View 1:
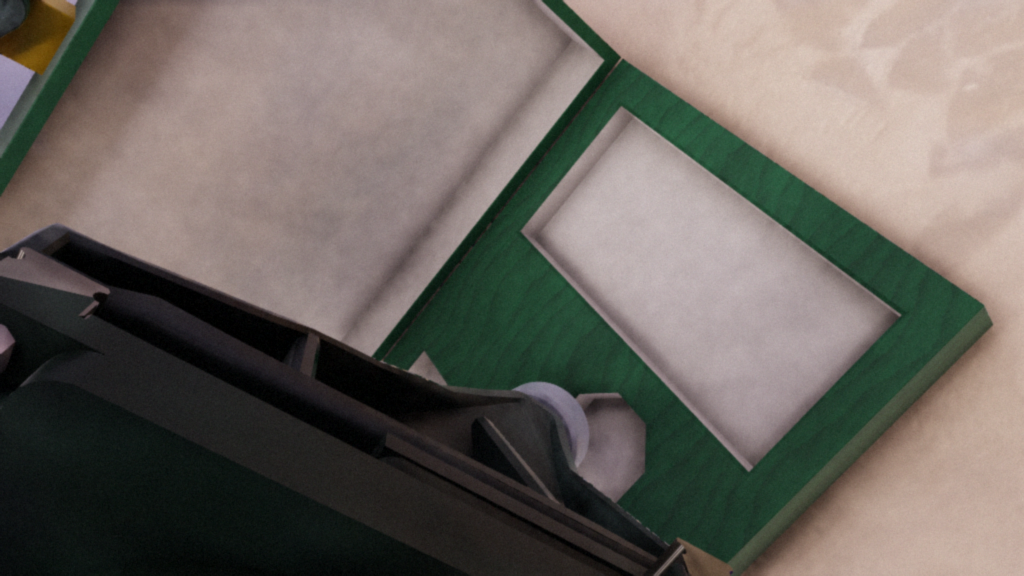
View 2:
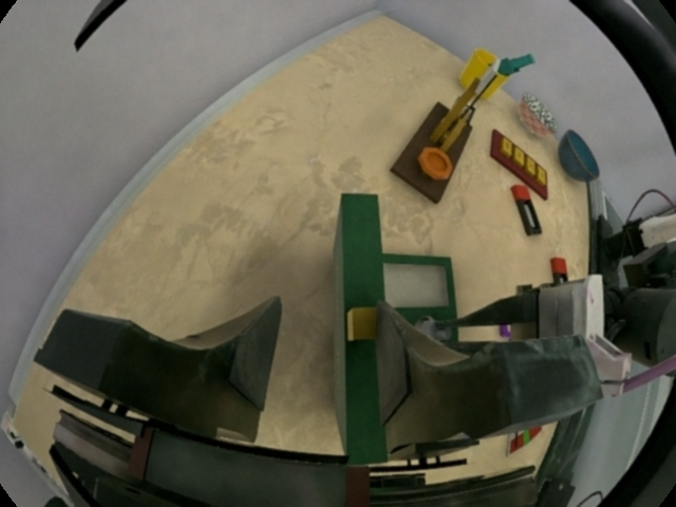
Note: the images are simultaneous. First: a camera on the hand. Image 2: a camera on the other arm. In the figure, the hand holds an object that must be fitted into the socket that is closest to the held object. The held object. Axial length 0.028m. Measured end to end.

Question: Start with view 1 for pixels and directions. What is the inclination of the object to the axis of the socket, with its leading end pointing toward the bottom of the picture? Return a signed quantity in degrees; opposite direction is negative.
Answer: -18
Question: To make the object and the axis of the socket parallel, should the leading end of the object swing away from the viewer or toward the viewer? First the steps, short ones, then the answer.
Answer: Leading end at [542, 430]
10 mm back along its center line: [529, 439]
If it were straight, that would be at [520, 424]
The difference has a component of 9.5 px toward the viewer
At about 3.21 px/mm, that's 9.5 / 3.21 = 3.0 mm
Its back end leans asin(3.0 / 10) = 17° that way, so its leading end points away from the viewer
=> toward
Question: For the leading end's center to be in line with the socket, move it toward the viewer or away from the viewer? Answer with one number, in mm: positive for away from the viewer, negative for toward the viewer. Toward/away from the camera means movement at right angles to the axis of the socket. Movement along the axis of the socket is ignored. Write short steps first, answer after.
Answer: View 1: leading end at [542, 430], socket at [594, 447]
View 2: leading end at [426, 332], socket at [427, 329]
Let g be the gap along the axis, d the offset away from view 1's camera, and s the offset downward in view 1
s ≈ -1.4 mm
In view 1 it looks 14.0 mm out along the axis: 0.52 g + 0.86 d + 0.01 s = 14.0
In view 2 it looks -1.5 mm out along the axis: 0.51 g - 0.73 d + 0.45 s = -1.5
Solving: g = 11.6 mm, d = 9.3 mm
=> -9.3
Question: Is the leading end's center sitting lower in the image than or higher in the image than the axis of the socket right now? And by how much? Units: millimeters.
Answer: higher, 1.4 mm
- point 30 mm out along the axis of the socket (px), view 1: [529, 432]
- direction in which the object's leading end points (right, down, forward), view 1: [0.37, -0.07, 0.93]
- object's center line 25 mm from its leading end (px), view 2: [446, 332]
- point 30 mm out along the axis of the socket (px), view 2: [441, 327]
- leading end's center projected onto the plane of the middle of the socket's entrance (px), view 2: [420, 333]
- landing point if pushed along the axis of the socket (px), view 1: [566, 435]
